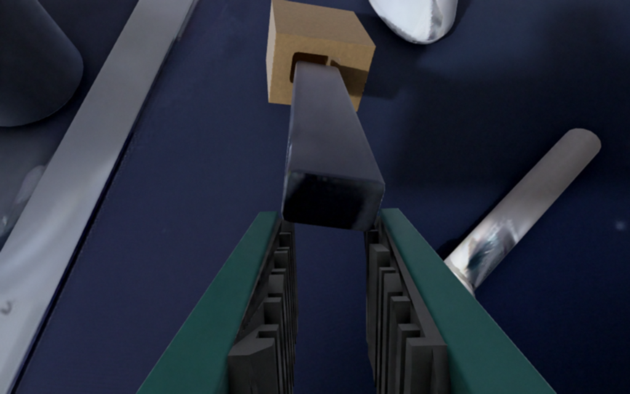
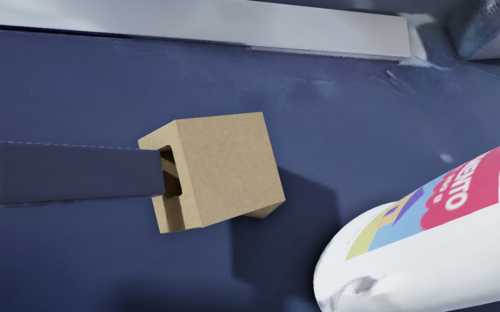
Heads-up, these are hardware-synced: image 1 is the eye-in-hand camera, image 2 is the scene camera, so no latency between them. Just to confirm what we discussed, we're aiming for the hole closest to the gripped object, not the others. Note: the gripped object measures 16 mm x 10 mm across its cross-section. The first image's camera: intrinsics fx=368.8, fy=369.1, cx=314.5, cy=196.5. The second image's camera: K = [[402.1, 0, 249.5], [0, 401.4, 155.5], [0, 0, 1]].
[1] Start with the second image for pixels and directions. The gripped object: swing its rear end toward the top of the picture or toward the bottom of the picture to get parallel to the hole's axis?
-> down
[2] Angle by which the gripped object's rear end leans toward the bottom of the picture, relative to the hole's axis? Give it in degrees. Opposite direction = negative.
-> -8
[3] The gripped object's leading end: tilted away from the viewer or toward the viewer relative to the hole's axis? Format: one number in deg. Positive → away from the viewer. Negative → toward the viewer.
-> +11
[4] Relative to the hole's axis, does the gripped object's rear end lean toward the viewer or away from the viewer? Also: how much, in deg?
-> toward, 11 degrees
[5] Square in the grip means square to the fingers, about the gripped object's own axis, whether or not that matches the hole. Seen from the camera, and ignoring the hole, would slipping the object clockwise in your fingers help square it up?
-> No
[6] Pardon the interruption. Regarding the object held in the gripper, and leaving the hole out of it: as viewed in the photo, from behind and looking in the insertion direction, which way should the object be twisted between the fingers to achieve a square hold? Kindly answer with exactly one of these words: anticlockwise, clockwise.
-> anticlockwise
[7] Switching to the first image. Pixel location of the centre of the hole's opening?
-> [314, 70]
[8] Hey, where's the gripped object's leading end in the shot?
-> [315, 77]
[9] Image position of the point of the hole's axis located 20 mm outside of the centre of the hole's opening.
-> [321, 95]
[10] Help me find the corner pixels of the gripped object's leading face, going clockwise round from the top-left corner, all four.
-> [296, 59], [339, 66], [333, 93], [292, 86]
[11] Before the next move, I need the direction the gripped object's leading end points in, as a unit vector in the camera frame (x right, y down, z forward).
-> [-0.03, -0.51, 0.86]
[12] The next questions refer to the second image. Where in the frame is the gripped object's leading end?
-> [154, 174]
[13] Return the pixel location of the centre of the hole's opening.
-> [167, 172]
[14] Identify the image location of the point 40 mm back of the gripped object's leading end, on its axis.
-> [38, 175]
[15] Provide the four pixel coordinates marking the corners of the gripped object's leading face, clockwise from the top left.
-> [142, 155], [160, 148], [166, 194], [148, 199]
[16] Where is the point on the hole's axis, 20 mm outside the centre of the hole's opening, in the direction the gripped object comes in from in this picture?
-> [115, 182]
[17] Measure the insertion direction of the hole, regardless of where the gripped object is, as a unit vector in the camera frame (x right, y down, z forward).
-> [0.71, -0.14, 0.69]
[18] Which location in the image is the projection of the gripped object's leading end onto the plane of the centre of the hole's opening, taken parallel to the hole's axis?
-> [167, 171]
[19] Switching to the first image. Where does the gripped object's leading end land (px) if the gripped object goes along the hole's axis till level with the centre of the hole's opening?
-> [313, 71]
